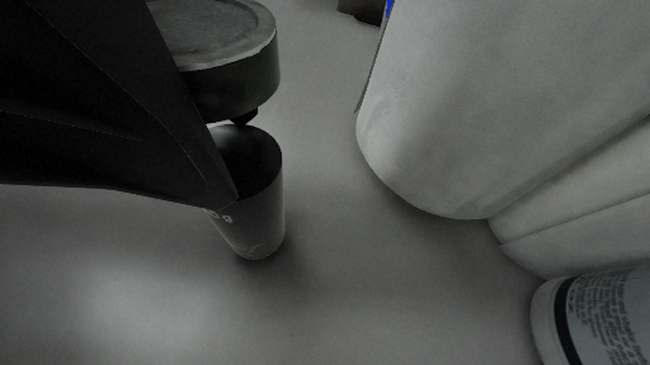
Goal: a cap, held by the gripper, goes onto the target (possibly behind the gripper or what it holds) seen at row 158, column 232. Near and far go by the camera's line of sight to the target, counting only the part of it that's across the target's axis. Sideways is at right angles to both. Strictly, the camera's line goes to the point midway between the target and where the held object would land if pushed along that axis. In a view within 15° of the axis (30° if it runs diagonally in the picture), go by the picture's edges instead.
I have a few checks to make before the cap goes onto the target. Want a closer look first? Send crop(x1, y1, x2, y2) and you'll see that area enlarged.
crop(20, 0, 300, 280)
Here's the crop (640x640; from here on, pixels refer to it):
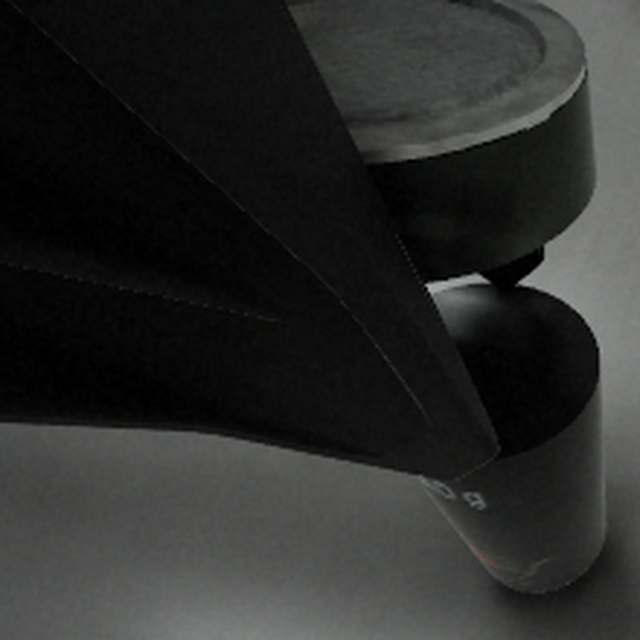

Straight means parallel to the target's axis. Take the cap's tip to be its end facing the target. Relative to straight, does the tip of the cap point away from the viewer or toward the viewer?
toward

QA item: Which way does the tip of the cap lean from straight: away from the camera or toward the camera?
The tip leans 4° toward the camera.

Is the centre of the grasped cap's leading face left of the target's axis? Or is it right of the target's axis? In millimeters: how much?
0 mm

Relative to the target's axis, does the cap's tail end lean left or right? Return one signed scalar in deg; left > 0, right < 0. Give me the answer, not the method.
+2

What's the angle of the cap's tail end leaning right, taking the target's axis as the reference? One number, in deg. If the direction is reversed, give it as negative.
-2

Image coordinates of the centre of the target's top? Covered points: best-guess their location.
(485,361)

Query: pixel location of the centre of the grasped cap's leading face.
(421,170)

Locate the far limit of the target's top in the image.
(458,284)

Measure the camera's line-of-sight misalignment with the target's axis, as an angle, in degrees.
40

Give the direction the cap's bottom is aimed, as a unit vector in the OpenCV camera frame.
[-0.09, 0.57, 0.82]

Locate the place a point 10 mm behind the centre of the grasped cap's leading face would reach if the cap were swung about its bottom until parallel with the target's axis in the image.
(389,77)

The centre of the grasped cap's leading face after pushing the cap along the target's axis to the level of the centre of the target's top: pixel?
(487,361)

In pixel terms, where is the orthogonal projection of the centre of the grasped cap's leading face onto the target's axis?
(418,170)
